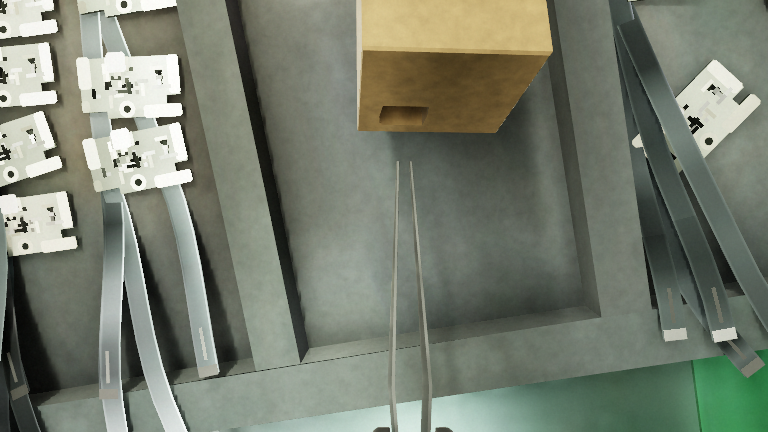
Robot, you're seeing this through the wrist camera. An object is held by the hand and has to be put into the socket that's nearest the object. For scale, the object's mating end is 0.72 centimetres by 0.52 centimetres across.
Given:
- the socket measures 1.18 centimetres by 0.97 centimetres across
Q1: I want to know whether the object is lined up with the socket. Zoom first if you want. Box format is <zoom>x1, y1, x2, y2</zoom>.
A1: <zoom>270, 50, 560, 340</zoom>
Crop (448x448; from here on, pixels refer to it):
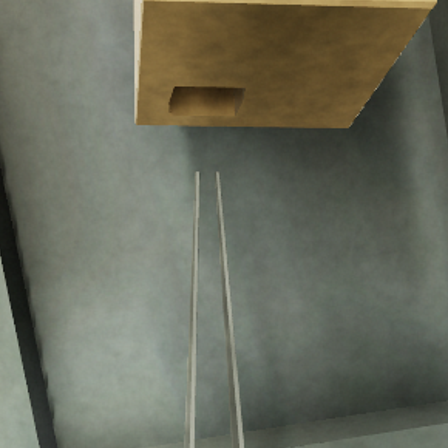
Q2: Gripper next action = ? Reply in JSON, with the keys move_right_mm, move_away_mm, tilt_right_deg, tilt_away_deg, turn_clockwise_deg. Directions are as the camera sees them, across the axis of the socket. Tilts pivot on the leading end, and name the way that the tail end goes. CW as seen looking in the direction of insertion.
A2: {"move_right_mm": 0.2, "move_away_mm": 1.5, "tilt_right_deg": 1, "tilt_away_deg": -7, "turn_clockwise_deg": -1}
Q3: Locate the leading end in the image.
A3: (207,172)
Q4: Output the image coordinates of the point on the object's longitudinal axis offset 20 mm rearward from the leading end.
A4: (210,303)
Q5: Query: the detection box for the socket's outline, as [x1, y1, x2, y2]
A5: [167, 86, 247, 116]
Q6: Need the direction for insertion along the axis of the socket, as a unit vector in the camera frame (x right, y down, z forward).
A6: [-0.02, -0.96, 0.27]
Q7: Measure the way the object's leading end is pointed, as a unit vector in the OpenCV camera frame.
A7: [-0.01, -0.99, 0.15]
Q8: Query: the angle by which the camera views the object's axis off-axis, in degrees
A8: 75
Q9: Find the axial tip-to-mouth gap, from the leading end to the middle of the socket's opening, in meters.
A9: 0.0126
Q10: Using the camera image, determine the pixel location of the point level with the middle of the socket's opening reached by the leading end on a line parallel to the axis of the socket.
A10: (204,97)
